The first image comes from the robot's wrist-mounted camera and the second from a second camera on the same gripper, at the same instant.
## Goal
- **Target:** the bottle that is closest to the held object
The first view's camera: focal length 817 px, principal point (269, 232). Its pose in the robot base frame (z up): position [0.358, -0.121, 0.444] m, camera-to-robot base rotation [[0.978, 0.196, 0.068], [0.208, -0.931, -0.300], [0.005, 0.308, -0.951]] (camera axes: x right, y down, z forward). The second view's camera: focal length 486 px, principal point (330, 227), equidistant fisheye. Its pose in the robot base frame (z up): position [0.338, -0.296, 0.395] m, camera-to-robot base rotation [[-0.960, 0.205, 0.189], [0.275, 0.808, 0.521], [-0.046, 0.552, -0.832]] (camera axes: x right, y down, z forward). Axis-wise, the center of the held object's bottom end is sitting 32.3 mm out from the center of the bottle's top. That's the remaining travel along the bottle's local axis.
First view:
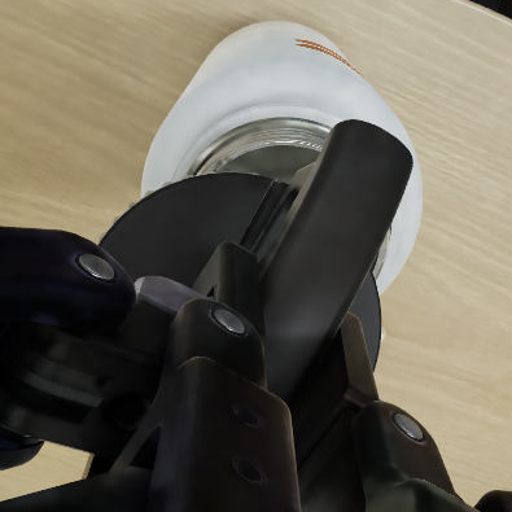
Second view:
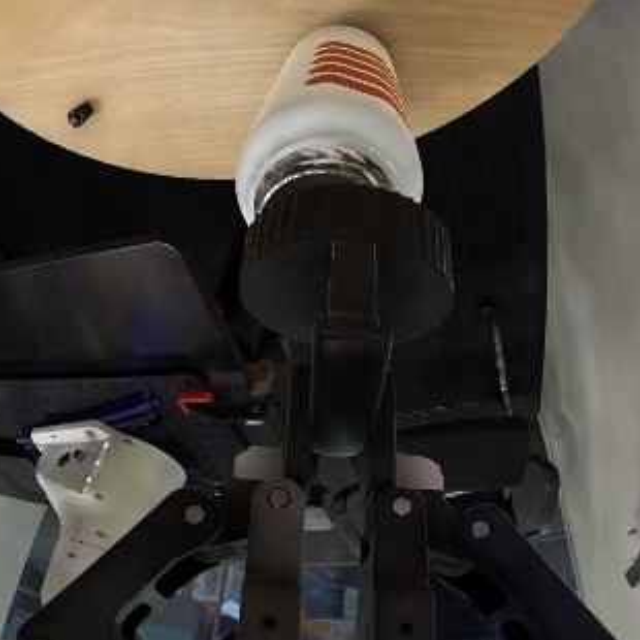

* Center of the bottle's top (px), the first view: (283, 241)
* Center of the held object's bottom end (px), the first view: (222, 313)
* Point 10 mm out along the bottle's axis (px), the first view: (284, 253)
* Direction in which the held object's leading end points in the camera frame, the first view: [-0.16, -0.05, 0.99]
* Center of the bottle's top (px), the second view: (324, 232)
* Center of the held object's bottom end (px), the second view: (347, 252)
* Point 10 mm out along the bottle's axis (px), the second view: (322, 246)
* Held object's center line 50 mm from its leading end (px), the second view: (340, 392)
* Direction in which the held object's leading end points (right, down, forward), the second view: [0.06, -0.78, 0.63]
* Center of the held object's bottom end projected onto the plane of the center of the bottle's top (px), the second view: (349, 203)
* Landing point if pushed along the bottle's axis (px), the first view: (228, 267)
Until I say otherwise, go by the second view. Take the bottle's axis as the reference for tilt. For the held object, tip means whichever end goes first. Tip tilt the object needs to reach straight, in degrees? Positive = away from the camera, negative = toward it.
+18°
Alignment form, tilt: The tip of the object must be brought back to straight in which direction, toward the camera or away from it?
The tip must be brought back 18° away from the camera.
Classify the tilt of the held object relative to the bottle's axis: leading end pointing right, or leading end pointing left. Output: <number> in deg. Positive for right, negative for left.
0
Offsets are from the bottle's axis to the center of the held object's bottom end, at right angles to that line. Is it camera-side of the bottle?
Yes.
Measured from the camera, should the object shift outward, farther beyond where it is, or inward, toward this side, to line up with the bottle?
Outward
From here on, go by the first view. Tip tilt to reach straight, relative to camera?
16° toward the camera.
